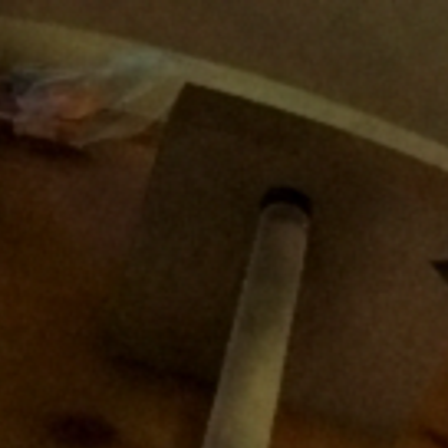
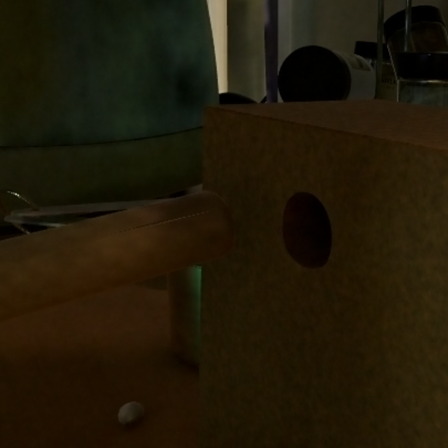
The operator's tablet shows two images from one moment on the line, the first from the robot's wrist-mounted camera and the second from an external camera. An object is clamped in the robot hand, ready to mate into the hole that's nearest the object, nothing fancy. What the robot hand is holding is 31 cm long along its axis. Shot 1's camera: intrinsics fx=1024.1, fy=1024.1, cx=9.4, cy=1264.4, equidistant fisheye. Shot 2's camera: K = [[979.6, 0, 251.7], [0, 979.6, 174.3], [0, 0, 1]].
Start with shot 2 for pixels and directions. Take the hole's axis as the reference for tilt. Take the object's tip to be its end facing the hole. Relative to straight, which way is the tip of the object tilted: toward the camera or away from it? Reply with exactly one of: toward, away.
toward

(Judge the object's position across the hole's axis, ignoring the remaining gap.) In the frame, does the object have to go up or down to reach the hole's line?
It has to go down in the frame.

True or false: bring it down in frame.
True

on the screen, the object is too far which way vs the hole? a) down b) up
b

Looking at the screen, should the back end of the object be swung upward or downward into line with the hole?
upward

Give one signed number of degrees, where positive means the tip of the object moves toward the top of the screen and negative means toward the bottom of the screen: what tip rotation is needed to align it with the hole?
-7

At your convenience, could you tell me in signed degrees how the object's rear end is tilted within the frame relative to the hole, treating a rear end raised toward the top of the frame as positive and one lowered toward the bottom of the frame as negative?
-7°
